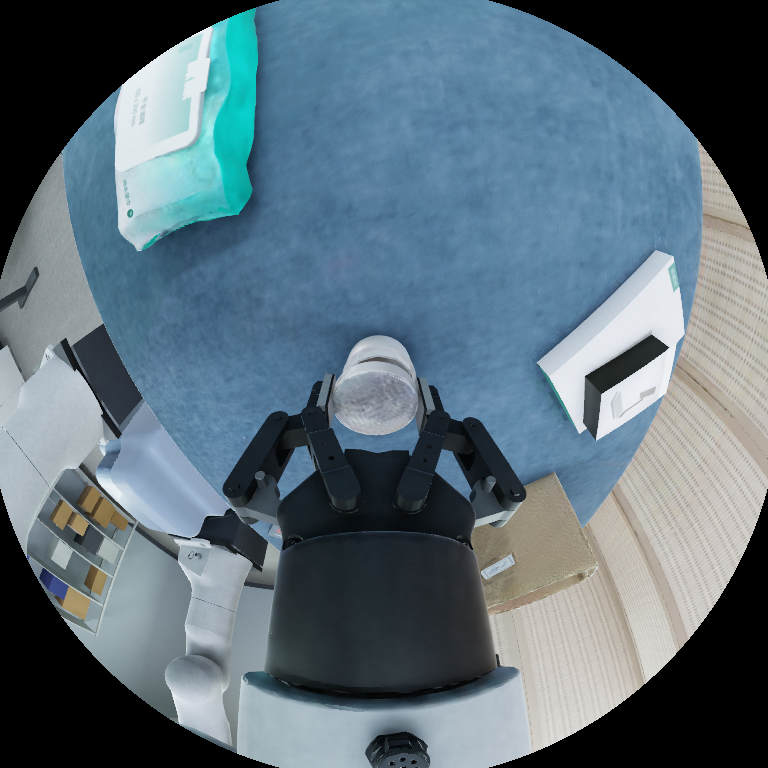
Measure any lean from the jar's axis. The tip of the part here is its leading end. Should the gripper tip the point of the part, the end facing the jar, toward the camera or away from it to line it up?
Away from it
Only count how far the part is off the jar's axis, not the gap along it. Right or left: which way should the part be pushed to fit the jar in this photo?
It should be pushed to the right.
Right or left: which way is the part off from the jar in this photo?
It's off to the left.
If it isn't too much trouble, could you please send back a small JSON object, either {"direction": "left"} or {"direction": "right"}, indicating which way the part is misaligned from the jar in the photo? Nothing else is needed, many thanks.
{"direction": "left"}
